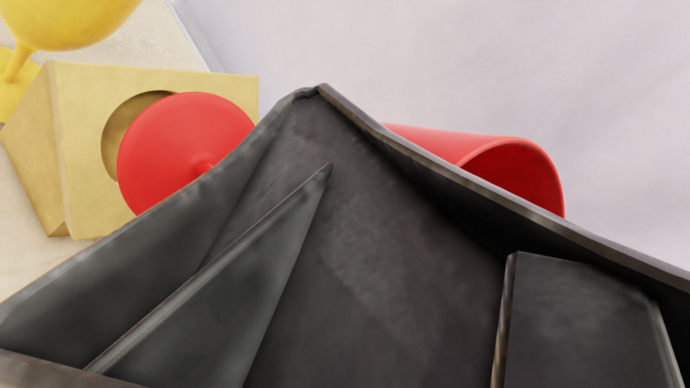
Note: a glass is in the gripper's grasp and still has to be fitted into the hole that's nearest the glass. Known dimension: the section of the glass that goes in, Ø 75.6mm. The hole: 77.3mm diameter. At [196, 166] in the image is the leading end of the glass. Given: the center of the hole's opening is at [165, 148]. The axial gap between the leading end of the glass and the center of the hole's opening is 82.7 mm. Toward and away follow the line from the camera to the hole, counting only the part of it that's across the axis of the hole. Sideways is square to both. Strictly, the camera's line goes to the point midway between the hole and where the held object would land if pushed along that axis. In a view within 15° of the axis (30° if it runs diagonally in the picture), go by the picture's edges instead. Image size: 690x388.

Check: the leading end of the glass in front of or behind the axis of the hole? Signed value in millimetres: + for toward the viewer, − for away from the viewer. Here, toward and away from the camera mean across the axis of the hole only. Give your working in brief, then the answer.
Leading end at [196, 166], hole at [165, 148]
Gap along the axis ≈ 82.7 mm
Pushed straight in, it lands at [151, 141]
Its miss has a component of 15.2 px toward the viewer
Scale that way ≈ 1.55 px/mm
Offset = 15.2 / 1.55 = 9.8 mm
=> 9.8

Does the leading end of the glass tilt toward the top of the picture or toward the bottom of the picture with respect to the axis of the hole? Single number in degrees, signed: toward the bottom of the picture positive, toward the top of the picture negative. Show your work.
Leading end at [196, 166]
10 mm back along its center line: [204, 170]
If it were straight, that would be at [203, 170]
The difference has a component of 0.0 px toward the top of the picture
At about 2.01 px/mm, that's 0.0 / 2.01 = 0.0 mm
Its back end leans asin(0.0 / 10) = 0° that way
=> 0

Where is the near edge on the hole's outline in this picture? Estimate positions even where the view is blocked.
[109, 117]

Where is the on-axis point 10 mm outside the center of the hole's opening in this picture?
[170, 150]

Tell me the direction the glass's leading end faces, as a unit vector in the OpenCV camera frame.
[-0.64, -0.26, 0.72]

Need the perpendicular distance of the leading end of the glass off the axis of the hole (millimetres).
9.9 mm

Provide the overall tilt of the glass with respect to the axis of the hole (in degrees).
1°
